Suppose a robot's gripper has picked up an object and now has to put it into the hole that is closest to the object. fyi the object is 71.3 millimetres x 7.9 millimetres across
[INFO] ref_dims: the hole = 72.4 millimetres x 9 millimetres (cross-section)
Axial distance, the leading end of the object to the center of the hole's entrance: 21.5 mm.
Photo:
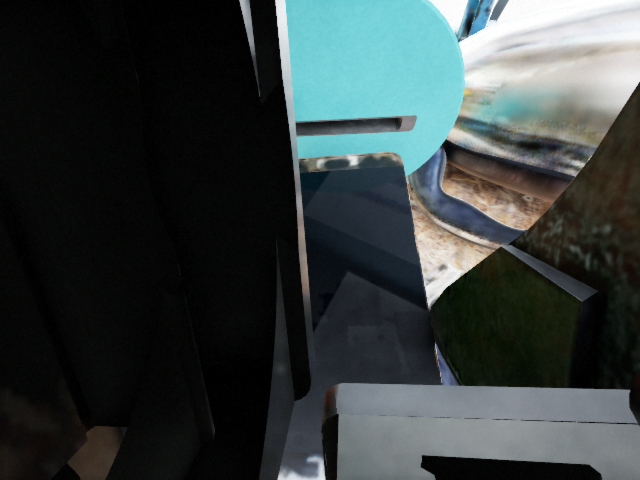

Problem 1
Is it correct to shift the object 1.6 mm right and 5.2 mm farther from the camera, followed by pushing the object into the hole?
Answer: No. That move goes the wrong way. Shift the object 1.6 mm right and 5.2 mm closer to the camera. Then guide it straight in.
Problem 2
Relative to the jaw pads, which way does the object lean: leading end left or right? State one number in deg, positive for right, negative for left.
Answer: 0
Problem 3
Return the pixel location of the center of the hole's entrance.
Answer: [340, 127]
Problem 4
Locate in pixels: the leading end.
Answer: [338, 159]
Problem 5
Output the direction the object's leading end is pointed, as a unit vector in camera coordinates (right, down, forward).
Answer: [0.01, -0.89, 0.45]
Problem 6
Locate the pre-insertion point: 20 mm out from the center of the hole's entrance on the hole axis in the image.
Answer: [341, 150]
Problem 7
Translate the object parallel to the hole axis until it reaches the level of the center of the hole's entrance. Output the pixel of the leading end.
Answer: [338, 134]
